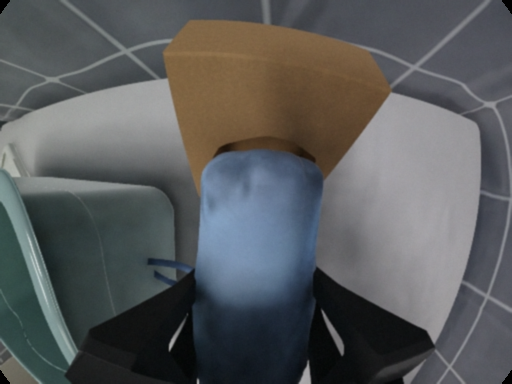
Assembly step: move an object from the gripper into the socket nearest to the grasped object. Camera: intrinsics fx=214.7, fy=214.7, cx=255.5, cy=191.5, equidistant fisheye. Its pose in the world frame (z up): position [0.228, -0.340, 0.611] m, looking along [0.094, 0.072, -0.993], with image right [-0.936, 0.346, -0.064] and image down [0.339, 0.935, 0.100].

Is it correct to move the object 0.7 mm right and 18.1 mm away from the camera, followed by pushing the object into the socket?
No. Tilt the object's back end 19.2 degrees towards the camera, pivoting on its leading end. Then make that move, and guide it straight in.
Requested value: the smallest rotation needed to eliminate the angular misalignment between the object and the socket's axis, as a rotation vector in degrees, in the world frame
[18, -7, 0]
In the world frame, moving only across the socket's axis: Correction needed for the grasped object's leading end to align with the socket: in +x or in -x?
+x
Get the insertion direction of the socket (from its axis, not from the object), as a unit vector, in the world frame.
[-0.33, -0.79, -0.52]
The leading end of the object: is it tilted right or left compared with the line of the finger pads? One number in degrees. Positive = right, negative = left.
+1.8
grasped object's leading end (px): (262, 158)
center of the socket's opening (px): (263, 167)
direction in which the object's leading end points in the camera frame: [0.05, -0.99, 0.11]
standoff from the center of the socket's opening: 6.6 mm
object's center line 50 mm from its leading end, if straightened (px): (255, 269)
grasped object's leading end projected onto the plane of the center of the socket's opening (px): (263, 147)
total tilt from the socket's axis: 19.2 degrees
